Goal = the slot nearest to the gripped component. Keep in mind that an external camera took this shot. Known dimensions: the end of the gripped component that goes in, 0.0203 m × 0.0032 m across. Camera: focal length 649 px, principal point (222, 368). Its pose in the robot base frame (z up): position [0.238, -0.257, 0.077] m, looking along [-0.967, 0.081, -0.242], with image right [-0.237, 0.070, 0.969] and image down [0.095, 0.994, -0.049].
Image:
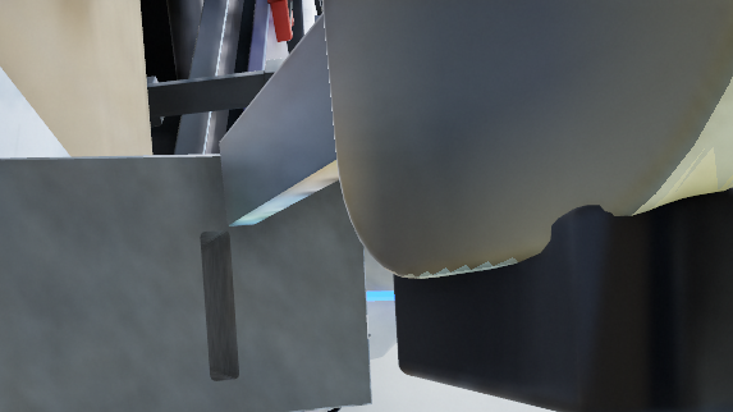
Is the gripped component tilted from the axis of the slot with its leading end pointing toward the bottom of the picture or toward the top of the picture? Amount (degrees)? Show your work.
Leading end at (237, 183)
30 mm back along its center line: (361, 74)
If it were straight, that would be at (361, 69)
The difference has a component of 5.3 px toward the bottom of the picture
At about 18.2 px/mm, that's 5.3 / 18.2 = 0.3 mm
Its tail end leans asin(0.3 / 30) = 1° that way, so its leading end points toward the top of the picture
Answer: 1 deg up
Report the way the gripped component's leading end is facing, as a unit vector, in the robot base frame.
[-0.90, -0.01, -0.44]
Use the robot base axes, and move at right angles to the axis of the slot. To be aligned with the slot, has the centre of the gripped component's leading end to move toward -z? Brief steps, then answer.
Move to the right ≈ 3.8 mm, along [-0.44, 0.07, 0.90]
Move toward the bottom of the picture ≈ 11.7 mm, along [0.03, 1.00, -0.06]
z: 3.8 × 0.9 + 11.7 × -0.06 = 2.7 mm
Answer: no
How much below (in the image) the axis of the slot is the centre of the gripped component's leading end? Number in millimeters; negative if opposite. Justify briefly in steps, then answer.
Leading end at (237, 183), slot at (219, 306)
Gap along the axis ≈ 26.8 mm
Pushed straight in, it lands at (193, 223)
Its miss has a component of 82.2 px toward the top of the picture
Scale that way ≈ 7.05 px/mm
Offset = 82.2 / 7.05 = 11.7 mm
Answer: -11.7
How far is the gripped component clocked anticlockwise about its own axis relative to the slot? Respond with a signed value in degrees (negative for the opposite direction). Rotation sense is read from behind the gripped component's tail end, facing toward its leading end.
+2
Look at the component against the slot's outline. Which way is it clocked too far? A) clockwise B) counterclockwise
B
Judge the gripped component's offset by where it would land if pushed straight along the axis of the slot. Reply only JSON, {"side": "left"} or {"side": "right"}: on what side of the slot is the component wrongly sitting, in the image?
{"side": "left"}
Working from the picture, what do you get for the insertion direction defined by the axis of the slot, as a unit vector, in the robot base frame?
[-0.90, 0.00, -0.44]
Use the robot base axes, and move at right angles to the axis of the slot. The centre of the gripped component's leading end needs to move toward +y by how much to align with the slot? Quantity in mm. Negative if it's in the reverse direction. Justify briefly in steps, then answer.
Move to the right ≈ 3.8 mm, along [-0.44, 0.07, 0.90]
Move toward the bottom of the picture ≈ 11.7 mm, along [0.03, 1.00, -0.06]
y: 3.8 × 0.07 + 11.7 × 1.0 = 12.0 mm
Answer: +12.0
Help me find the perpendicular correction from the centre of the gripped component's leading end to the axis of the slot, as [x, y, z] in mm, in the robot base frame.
[-1.3, 11.9, 2.6]
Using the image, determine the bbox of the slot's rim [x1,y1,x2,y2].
[199, 230, 239, 381]
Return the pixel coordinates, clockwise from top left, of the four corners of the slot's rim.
(199, 231), (229, 230), (239, 379), (210, 381)
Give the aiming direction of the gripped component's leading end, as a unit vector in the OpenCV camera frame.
[-0.21, -0.07, 0.97]
